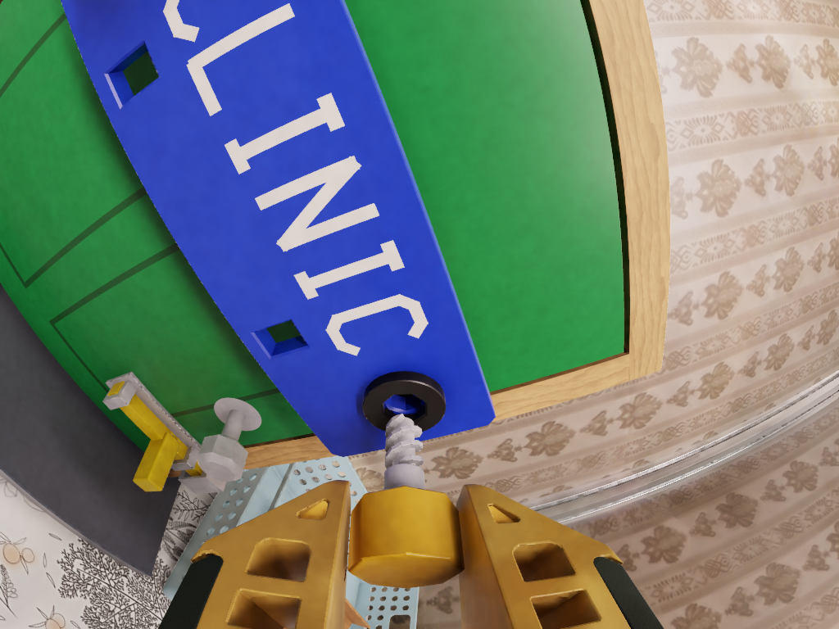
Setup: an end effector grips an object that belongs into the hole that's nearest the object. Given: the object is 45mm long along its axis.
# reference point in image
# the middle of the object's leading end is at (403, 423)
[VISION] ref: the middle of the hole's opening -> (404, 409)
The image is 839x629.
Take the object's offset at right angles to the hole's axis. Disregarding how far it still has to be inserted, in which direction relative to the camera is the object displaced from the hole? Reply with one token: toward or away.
away
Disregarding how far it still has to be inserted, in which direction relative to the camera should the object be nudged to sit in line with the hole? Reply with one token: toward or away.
toward
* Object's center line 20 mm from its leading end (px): (404, 482)
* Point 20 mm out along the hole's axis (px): (404, 468)
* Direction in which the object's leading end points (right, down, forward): [-0.04, -0.58, 0.82]
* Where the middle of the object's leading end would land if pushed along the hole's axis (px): (403, 415)
